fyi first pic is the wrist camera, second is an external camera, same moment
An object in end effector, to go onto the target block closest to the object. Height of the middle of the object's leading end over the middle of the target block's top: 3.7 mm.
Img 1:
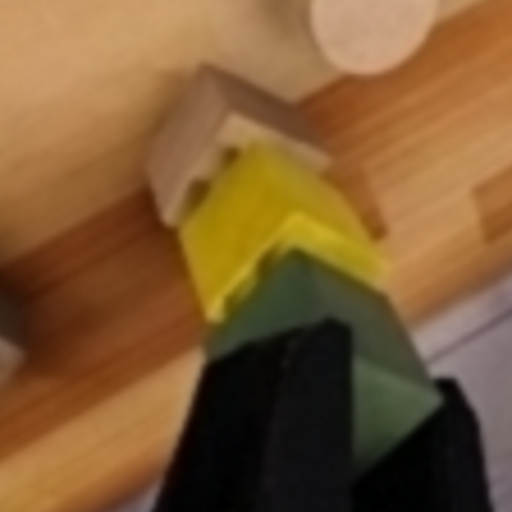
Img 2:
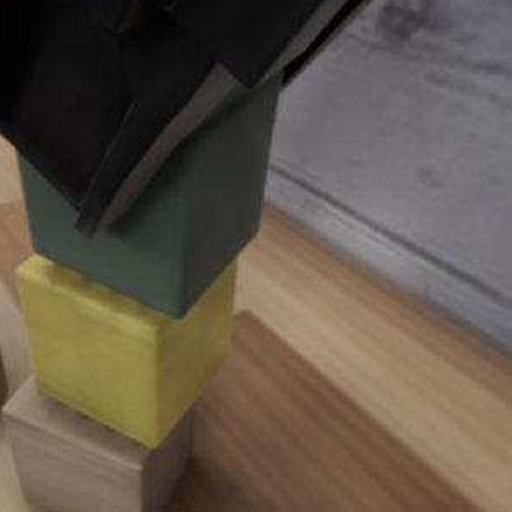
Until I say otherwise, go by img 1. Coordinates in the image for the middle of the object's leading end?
[297, 318]
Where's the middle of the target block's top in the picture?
[302, 292]
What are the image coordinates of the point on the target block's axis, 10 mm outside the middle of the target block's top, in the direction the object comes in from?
[320, 326]
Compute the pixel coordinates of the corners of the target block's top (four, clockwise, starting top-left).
[296, 212], [392, 264], [307, 360], [204, 322]
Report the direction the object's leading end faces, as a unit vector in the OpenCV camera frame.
[-0.31, -0.58, 0.76]
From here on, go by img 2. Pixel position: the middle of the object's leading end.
[148, 240]
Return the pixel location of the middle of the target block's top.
[130, 253]
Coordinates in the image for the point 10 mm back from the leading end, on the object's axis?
[149, 187]
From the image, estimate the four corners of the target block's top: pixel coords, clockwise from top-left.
[10, 267], [111, 198], [242, 239], [155, 328]
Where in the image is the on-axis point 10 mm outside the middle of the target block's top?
[128, 200]
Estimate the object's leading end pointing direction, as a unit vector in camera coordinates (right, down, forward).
[-0.02, 0.75, 0.67]
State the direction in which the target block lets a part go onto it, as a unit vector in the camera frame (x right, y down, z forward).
[0.01, 0.80, 0.61]
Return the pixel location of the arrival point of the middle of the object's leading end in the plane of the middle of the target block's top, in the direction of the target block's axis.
[149, 259]
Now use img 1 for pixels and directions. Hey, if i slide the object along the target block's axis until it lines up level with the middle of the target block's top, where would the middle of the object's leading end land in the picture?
[290, 306]
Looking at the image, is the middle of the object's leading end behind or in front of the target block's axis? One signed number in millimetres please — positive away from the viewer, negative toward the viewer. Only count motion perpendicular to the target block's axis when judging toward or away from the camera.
1.9
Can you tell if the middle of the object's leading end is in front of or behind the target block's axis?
Behind
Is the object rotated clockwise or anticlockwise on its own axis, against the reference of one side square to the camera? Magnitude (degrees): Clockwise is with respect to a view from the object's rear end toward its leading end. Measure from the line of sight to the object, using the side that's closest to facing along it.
Anticlockwise, 34.0 degrees
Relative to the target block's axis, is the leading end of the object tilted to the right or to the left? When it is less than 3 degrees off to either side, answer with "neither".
Right
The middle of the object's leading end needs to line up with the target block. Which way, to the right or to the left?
Right
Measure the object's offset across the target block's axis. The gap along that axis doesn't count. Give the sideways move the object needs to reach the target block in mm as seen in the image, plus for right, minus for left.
+3.3 mm
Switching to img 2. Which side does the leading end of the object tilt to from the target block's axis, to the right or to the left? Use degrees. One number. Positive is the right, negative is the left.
-1.4
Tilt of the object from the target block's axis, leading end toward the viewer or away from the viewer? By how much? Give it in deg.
Away, 4.5 degrees
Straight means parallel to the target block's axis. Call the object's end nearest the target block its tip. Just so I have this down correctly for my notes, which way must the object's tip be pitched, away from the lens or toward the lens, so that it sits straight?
Toward
